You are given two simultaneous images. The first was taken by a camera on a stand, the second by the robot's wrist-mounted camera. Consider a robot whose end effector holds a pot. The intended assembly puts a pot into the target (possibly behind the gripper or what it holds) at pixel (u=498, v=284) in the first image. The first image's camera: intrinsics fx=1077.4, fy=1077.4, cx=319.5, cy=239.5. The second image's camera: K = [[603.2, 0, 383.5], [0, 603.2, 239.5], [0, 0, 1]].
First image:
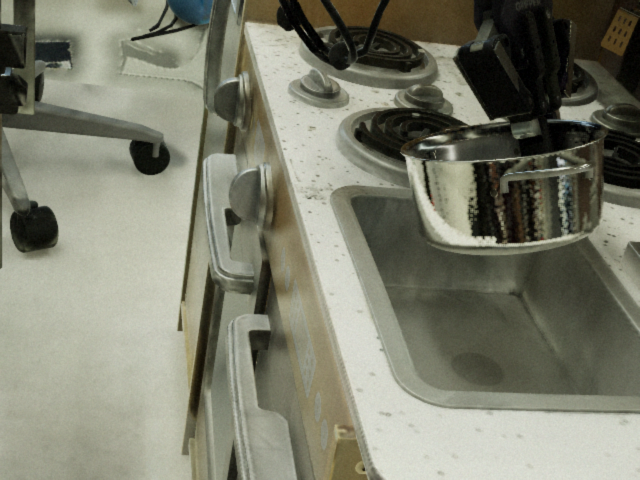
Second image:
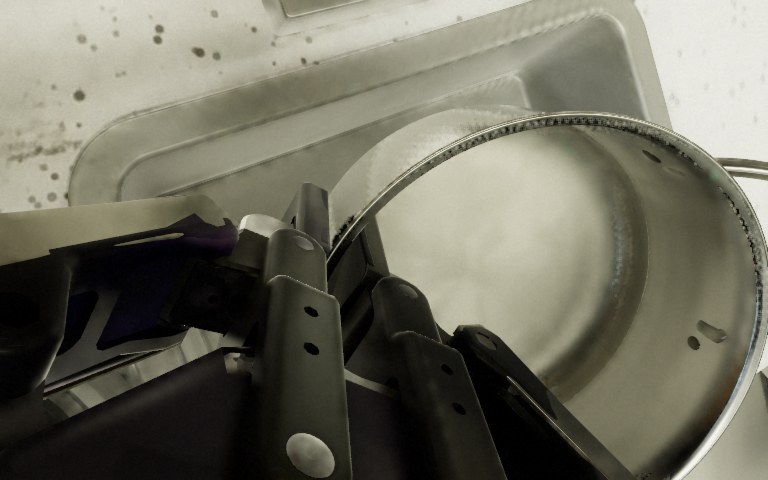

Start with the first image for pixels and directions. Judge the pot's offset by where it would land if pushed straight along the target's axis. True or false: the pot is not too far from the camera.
False

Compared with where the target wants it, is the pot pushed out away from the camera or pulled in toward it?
Pushed out

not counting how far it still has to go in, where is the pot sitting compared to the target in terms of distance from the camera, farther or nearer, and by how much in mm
farther, 17.5 mm

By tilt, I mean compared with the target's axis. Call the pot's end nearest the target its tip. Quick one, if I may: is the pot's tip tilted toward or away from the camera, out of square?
Toward

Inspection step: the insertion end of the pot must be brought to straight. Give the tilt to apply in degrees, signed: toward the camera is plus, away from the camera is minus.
-10°

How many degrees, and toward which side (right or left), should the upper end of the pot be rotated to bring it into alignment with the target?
20° to the right

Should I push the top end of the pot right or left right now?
Right
